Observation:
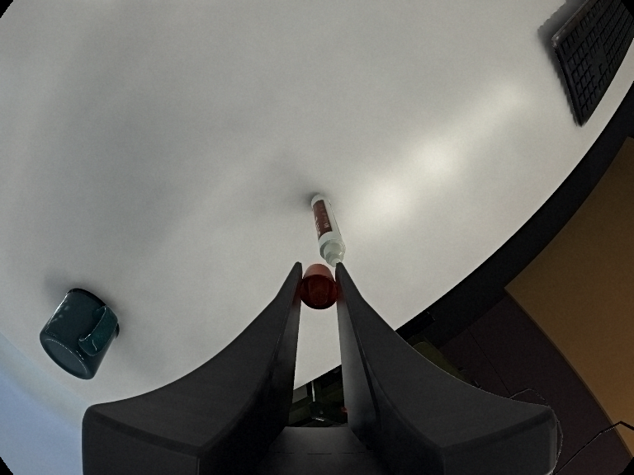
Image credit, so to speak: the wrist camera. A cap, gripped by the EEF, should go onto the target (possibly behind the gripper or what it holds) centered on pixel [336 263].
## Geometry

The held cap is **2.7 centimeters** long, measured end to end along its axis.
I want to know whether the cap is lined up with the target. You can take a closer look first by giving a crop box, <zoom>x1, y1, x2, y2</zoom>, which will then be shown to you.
<zoom>250, 220, 360, 330</zoom>
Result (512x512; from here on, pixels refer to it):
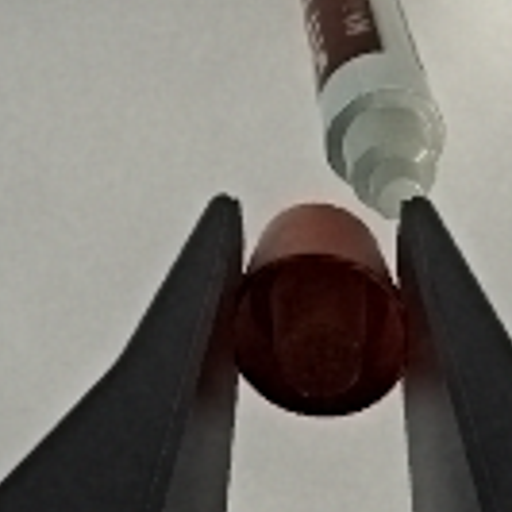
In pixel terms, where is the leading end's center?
[319, 260]
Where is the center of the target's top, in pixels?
[400, 201]
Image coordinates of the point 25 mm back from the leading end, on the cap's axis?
[304, 358]
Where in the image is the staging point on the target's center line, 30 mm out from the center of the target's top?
[447, 349]
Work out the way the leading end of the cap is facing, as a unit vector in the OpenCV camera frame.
[0.06, -0.25, 0.97]
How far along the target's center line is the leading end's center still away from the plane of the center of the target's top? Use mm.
15.0 mm
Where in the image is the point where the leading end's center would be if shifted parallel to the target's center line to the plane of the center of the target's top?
[305, 192]
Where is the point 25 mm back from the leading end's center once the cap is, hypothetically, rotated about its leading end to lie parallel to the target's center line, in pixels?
[348, 403]
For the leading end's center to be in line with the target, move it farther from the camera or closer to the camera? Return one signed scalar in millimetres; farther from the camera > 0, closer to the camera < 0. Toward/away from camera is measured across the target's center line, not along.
5.1
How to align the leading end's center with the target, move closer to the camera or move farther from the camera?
Farther
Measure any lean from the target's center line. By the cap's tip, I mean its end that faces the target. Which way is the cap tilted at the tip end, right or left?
Right
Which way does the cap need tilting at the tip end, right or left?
Left
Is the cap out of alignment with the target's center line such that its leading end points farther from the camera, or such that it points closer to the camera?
Farther
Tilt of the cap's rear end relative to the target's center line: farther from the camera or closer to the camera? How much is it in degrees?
Closer, 15 degrees
